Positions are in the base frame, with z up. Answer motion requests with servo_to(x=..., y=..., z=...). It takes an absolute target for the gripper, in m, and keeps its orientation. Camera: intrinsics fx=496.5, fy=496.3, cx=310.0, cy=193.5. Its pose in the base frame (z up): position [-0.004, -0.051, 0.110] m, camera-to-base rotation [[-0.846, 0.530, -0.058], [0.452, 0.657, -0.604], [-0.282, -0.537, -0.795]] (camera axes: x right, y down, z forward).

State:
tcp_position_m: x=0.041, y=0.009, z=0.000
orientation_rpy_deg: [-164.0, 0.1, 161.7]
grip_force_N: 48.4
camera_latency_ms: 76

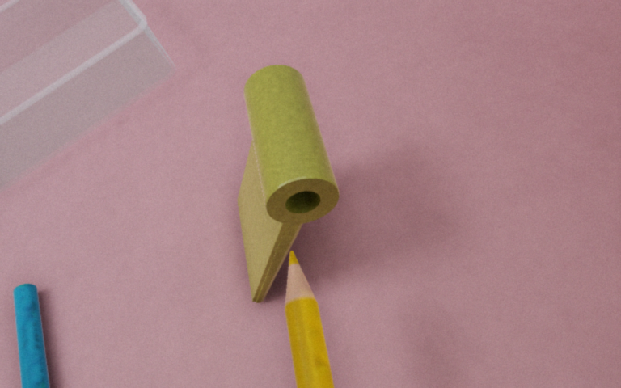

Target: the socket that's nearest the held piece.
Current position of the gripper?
x=0.041, y=0.009, z=0.000

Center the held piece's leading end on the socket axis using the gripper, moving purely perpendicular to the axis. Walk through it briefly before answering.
Now at x=0.041, y=0.009, z=0.000
Move by x=-0.006, y=0.002, z=0.005
x: 0.041 - 0.006 = 0.035
y: 0.009 + 0.002 = 0.011
z: 0.000 + 0.005 = 0.005
=> servo_to(x=0.035, y=0.011, z=0.005)

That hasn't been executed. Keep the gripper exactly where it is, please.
servo_to(x=0.041, y=0.009, z=0.000)
